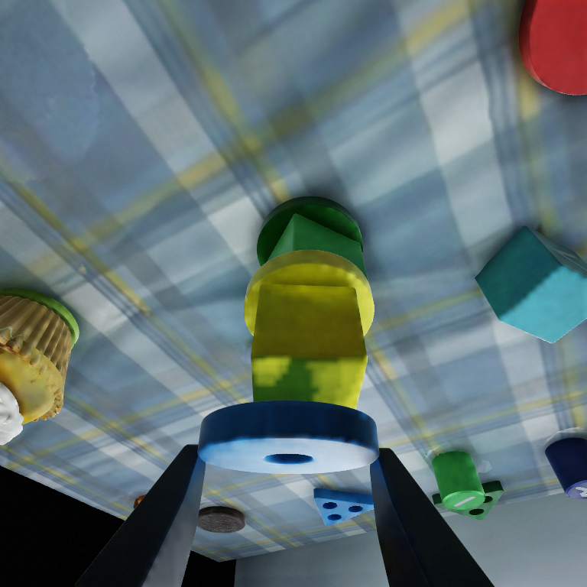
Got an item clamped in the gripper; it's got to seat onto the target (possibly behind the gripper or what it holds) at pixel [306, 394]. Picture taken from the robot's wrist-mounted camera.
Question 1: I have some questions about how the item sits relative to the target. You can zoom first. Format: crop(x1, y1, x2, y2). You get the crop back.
crop(160, 280, 430, 550)
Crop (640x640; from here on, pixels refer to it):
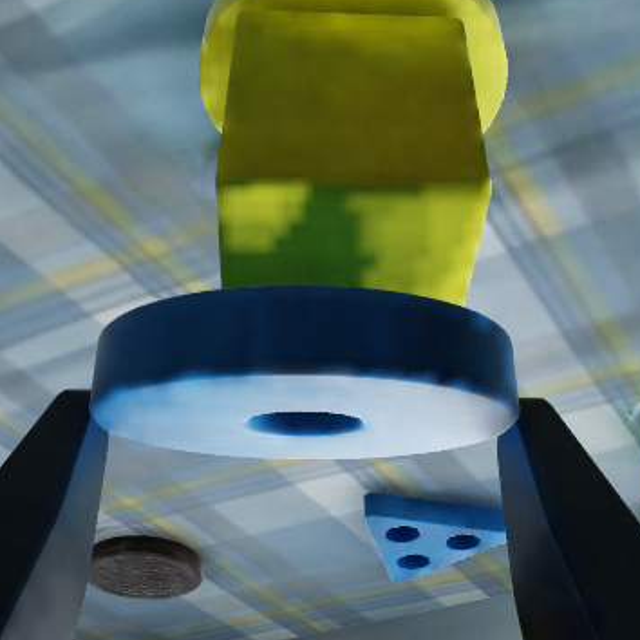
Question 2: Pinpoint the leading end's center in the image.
[305, 348]
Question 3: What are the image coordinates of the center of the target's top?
[346, 270]
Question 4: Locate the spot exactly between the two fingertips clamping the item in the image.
[315, 408]
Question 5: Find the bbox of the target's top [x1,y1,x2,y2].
[213, 179, 497, 346]
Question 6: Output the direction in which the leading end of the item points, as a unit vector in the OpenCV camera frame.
[0.01, -0.83, 0.55]
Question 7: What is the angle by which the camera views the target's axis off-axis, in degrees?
53.9
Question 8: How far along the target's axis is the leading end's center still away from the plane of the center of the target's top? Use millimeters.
10.2 mm
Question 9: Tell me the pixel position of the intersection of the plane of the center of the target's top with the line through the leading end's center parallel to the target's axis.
[307, 270]
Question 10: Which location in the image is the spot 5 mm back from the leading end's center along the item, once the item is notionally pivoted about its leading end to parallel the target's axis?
[304, 392]
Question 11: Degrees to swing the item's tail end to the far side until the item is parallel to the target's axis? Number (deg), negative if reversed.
-17.1
